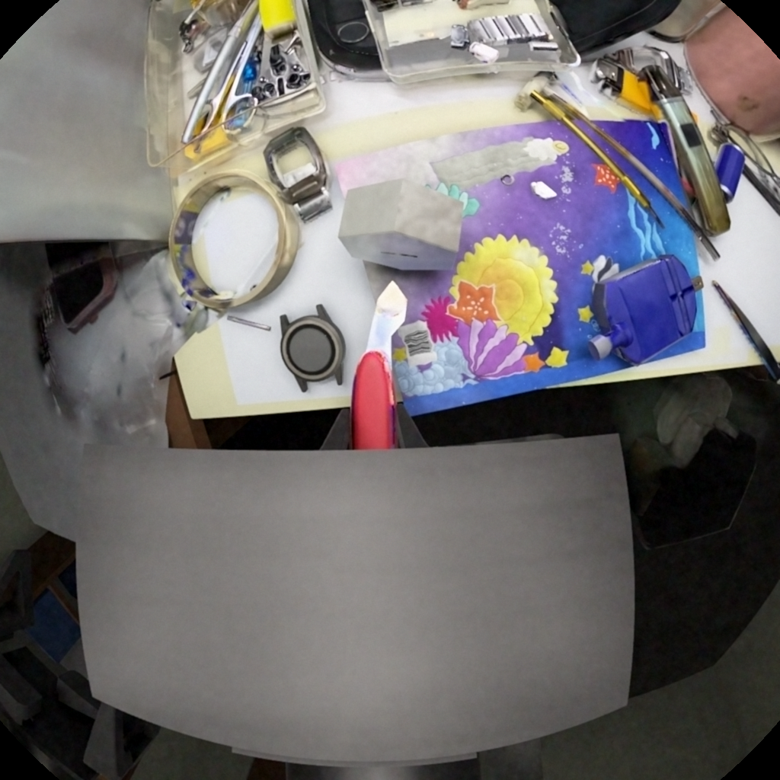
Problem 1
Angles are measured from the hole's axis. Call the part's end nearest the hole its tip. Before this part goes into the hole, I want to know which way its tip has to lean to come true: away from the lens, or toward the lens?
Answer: Away from the lens
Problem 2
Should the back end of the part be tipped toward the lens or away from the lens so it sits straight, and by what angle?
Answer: Toward the lens, 9°
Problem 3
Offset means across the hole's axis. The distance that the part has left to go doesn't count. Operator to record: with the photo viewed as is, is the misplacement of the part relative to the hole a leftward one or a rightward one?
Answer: Leftward
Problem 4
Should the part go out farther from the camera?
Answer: No
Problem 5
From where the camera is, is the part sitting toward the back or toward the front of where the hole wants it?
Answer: back
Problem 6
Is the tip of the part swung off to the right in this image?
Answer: No.
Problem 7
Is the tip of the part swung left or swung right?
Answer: It's swung left.
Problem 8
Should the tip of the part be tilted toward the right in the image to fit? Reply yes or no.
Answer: yes
